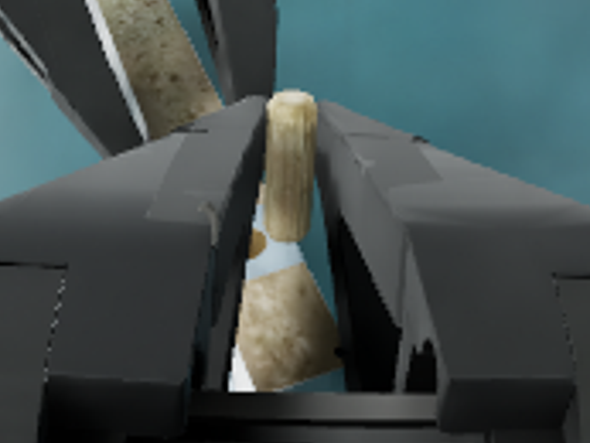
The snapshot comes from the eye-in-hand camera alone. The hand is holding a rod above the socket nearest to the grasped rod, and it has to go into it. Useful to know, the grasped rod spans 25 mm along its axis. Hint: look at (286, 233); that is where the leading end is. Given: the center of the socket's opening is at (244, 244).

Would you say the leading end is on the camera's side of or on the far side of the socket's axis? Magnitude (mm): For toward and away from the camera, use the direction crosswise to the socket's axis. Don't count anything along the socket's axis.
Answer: camera's side, 4 mm
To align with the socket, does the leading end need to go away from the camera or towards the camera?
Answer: away
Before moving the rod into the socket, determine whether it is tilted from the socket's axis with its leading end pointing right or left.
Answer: left
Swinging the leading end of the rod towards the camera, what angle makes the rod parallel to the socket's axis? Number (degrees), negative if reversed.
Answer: -12
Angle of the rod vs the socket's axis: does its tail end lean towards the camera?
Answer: no
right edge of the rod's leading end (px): (310, 233)
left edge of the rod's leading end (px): (262, 234)
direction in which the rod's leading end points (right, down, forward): [-0.01, 0.93, 0.36]
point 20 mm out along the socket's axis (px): (226, 156)
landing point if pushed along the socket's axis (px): (289, 253)
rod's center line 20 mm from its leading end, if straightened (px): (271, 142)
